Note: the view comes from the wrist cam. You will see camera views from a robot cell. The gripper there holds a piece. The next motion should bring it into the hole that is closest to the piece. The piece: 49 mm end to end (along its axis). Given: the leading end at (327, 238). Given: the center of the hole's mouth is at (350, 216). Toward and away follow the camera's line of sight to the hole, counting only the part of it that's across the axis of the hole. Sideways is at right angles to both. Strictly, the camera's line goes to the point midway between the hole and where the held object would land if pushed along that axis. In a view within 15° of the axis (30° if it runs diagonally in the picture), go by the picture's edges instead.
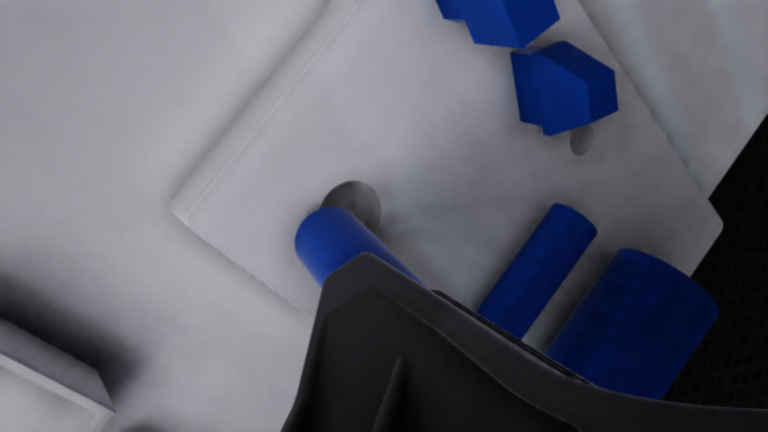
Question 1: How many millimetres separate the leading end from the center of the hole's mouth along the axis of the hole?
4 mm
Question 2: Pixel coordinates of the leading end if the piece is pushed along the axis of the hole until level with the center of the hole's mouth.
(320, 234)
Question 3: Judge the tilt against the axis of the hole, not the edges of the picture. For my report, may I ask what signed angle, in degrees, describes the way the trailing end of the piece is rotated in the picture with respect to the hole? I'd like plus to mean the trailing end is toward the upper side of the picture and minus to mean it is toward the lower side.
-8°
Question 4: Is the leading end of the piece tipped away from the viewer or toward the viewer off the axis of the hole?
Away
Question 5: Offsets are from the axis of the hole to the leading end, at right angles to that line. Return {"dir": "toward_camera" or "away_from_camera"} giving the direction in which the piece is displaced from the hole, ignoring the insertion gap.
{"dir": "toward_camera"}
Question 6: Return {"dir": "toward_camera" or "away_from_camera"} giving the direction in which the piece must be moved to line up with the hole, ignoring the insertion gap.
{"dir": "away_from_camera"}
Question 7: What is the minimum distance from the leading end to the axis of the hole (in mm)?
8
